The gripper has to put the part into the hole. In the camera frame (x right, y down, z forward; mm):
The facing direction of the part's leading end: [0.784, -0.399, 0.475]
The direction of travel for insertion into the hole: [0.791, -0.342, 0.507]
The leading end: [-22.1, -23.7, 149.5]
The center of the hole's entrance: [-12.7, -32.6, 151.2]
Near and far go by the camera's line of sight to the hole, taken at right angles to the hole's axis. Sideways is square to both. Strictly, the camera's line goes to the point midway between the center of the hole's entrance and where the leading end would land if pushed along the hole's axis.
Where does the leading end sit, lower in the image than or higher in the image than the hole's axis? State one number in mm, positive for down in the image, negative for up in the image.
+5.5
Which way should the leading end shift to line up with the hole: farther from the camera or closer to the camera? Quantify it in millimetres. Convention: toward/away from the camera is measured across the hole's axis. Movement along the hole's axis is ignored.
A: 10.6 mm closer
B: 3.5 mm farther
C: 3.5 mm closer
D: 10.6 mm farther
C
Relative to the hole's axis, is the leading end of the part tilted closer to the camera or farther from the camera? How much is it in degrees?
1.3 degrees closer
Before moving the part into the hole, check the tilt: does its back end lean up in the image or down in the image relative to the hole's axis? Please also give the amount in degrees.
3.6 degrees down
